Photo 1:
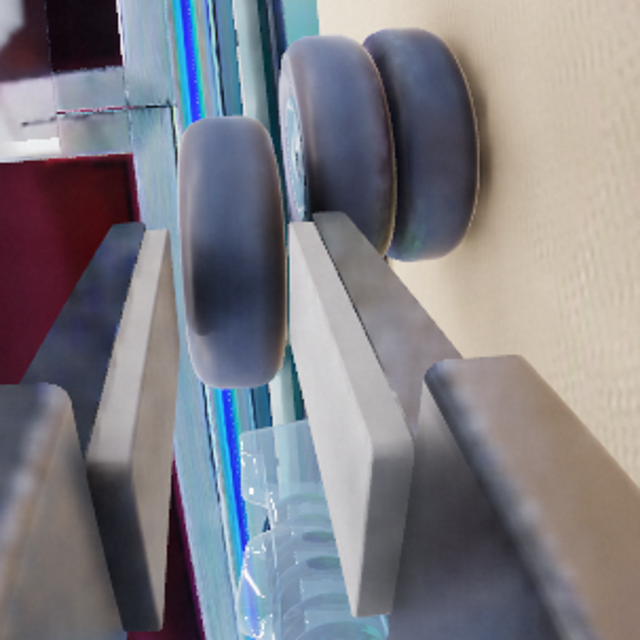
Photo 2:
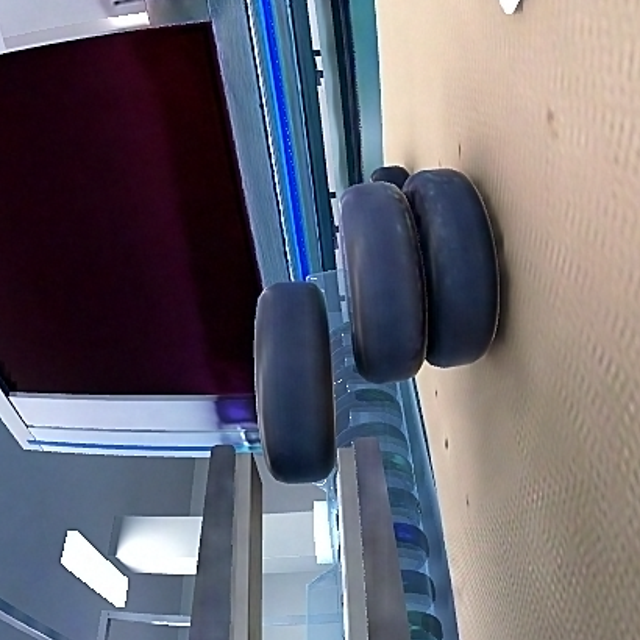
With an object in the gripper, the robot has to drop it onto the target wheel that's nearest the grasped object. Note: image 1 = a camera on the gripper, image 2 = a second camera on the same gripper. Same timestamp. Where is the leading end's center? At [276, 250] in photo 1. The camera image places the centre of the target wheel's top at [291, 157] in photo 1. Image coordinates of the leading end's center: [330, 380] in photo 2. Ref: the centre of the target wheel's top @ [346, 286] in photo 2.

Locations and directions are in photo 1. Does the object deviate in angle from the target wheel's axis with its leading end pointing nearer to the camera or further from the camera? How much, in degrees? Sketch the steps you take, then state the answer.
If it were straight, the object would be seen about 86° from end-on
It's seen about 85° from end-on
Its tail end leans 86 - 85 = 1° nearer to the camera, so its leading end points further from the camera
Answer: further, 1 degree

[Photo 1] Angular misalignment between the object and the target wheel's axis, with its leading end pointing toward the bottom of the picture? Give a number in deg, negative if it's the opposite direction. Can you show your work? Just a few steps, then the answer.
Leading end at [276, 250]
10 mm back along its center line: [214, 253]
If it were straight, that would be at [214, 256]
The difference has a component of 3.4 px toward the top of the picture
At about 6.17 px/mm, that's 3.4 / 6.17 = 0.6 mm
Its tail end leans asin(0.6 / 10) = 3° that way, so its leading end points toward the bottom of the picture
Answer: +3

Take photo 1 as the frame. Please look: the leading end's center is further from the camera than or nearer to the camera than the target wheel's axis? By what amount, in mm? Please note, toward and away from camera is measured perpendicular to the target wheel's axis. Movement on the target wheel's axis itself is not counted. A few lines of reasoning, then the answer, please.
Photo 1: leading end at [276, 250], target wheel at [291, 157]
Photo 2: leading end at [330, 380], target wheel at [346, 286]
Let g be the gap along the axis, d the offset away from photo 1's camera, and s the offset downward in photo 1
s ≈ 15.5 mm
In photo 1 it looks 3.9 mm out along the axis: 0.99 g + 0.11 d - 0.01 s = 3.9
In photo 2 it looks 19.9 mm across the axis (down is positive): -0.54 d + 0.84 s = 19.9
Solving: g = 5.5 mm, d = -12.7 mm
Answer: nearer, 12.7 mm

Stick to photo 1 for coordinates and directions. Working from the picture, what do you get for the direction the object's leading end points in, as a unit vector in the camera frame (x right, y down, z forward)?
[1.00, -0.06, 0.03]

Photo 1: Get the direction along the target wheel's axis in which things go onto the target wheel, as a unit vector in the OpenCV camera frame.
[0.99, -0.11, 0.01]

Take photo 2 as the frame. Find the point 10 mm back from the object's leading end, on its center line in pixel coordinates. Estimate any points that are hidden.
[284, 383]

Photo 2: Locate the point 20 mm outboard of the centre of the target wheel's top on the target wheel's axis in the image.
[255, 296]

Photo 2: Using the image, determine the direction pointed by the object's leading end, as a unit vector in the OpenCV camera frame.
[1.00, -0.07, -0.06]

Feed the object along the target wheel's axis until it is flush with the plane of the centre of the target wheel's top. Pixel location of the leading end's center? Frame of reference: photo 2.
[356, 377]

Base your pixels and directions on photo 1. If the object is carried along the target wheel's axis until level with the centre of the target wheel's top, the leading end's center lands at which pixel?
[309, 246]
